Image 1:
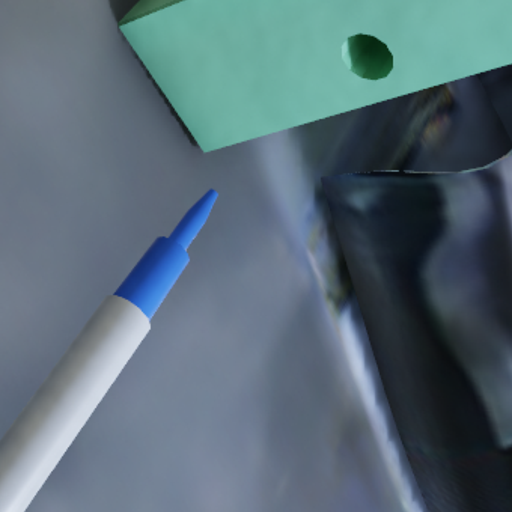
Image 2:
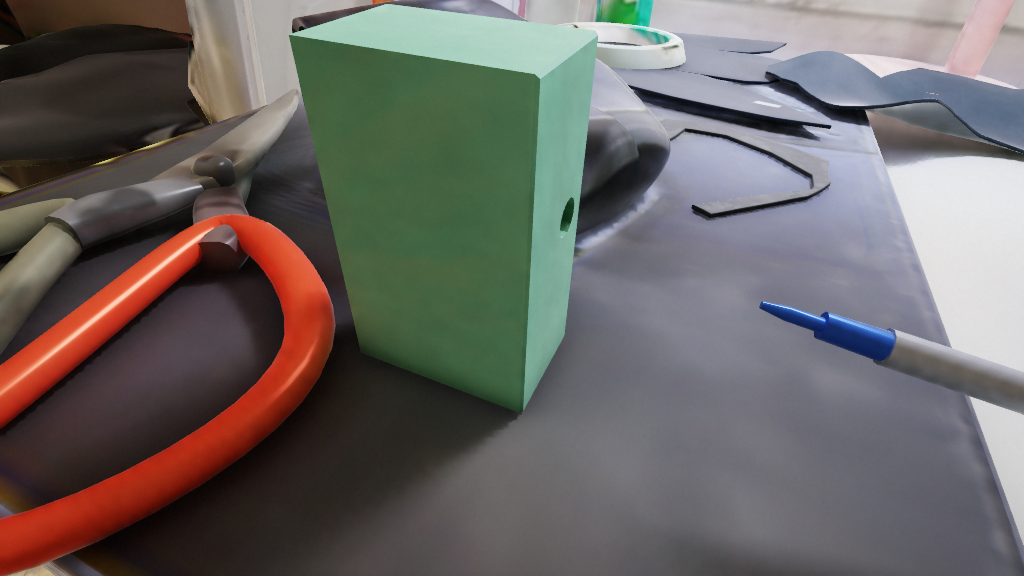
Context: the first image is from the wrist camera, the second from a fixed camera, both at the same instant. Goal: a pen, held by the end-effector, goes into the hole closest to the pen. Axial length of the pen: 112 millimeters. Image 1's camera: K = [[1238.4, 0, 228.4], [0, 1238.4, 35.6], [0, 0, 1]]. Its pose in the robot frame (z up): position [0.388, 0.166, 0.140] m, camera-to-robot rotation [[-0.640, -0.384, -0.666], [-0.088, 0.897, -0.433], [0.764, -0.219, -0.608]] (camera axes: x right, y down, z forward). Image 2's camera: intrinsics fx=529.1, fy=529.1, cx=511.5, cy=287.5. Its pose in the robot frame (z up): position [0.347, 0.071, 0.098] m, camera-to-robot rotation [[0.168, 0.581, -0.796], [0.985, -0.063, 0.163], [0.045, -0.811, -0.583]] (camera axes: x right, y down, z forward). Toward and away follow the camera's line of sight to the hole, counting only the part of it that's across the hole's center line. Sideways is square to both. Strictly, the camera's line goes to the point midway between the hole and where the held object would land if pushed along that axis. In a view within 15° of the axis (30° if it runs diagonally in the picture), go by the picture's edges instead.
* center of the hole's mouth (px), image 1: (367, 57)
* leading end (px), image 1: (213, 192)
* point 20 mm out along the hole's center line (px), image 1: (308, 148)
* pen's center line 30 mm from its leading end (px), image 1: (60, 407)
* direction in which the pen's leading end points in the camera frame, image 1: [0.49, -0.62, 0.62]
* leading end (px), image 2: (760, 304)
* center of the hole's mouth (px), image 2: (567, 217)
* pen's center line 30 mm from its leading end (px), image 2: (971, 375)
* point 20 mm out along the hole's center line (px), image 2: (682, 246)
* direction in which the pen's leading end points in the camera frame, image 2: [-0.93, -0.33, 0.17]
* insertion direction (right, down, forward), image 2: [-0.91, -0.27, 0.31]
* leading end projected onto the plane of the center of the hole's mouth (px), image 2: (555, 249)
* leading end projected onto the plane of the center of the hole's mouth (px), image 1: (325, 34)
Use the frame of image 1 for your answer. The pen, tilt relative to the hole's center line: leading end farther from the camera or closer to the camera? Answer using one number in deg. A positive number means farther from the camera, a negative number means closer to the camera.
-9
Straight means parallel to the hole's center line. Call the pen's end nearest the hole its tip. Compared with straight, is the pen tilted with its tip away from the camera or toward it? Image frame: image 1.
It's tilted with its tip toward the camera.
